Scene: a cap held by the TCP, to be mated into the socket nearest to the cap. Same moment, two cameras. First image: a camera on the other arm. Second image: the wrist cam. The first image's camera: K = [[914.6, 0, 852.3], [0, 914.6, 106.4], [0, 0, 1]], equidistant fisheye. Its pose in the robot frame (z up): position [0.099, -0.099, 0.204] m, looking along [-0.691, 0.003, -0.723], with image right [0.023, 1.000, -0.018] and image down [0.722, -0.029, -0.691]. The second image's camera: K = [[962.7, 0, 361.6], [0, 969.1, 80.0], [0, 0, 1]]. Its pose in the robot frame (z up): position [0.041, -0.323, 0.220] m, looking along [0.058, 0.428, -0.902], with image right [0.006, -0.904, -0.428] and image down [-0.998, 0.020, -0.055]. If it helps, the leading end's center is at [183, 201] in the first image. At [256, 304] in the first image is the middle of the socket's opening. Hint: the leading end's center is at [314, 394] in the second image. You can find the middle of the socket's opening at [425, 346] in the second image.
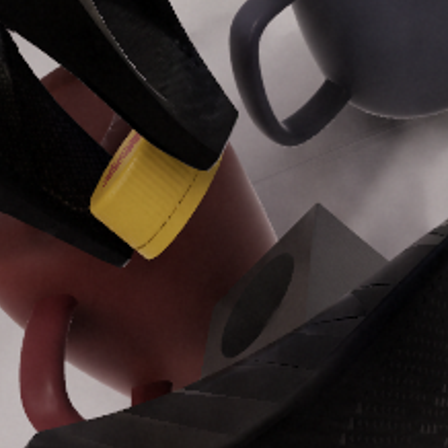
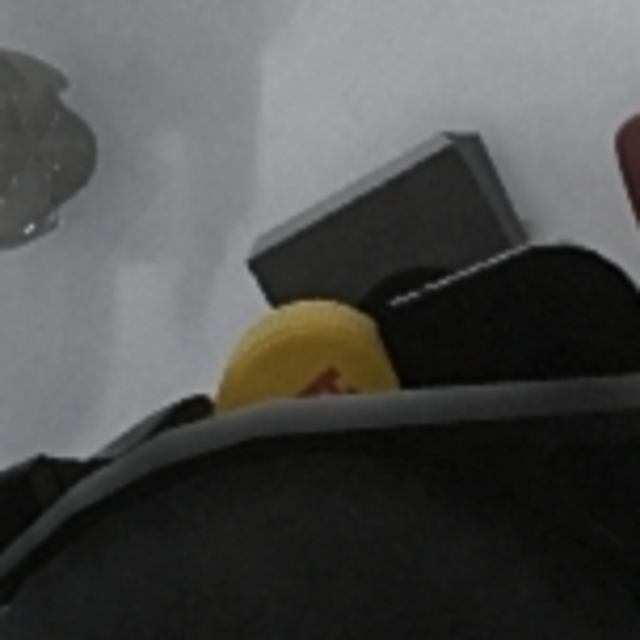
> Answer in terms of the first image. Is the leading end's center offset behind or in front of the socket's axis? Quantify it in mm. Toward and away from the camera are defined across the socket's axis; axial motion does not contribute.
20.4 mm in front

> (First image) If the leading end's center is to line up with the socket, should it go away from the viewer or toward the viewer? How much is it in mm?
20.4 mm away

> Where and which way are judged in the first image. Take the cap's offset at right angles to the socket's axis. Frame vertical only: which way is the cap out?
Toward the top

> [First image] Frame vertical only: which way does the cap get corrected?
Toward the bottom

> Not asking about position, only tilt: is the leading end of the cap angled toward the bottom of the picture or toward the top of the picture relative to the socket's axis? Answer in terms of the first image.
up
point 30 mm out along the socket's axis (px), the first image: [166, 233]
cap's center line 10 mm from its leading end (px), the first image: [149, 174]
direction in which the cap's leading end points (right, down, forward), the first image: [0.47, 0.62, 0.63]
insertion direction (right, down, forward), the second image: [-0.03, -0.01, 1.00]
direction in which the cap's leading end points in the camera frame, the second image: [-0.03, 0.03, 1.00]
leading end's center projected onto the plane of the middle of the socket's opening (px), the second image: [318, 336]
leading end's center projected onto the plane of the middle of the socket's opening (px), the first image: [295, 293]
